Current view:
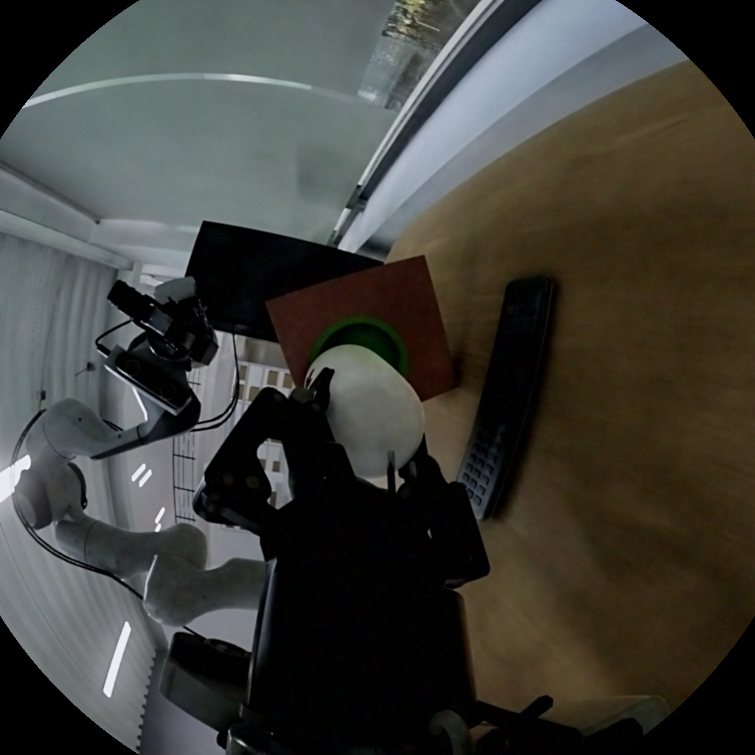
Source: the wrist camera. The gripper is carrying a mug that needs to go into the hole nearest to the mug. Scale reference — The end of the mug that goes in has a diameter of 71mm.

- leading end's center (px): (348, 387)
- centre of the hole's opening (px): (360, 367)
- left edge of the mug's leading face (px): (304, 389)
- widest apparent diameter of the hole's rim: 88 px
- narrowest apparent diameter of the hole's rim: 84 px
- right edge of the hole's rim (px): (402, 365)
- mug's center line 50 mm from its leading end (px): (358, 408)
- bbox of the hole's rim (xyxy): [316, 323, 402, 409]
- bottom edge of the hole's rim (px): (361, 409)
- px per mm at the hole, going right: 1.2
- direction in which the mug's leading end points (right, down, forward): [-0.23, -0.25, 0.94]
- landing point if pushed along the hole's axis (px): (347, 386)

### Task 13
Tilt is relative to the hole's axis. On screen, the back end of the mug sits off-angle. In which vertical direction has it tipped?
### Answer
Down

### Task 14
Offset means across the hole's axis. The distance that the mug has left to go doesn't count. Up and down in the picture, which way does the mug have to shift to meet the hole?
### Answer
Up

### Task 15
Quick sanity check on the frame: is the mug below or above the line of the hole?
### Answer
Below

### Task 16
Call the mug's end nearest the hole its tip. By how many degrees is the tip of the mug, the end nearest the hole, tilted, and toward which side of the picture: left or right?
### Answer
2° to the right

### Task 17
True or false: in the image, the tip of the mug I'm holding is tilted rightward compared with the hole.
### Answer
True
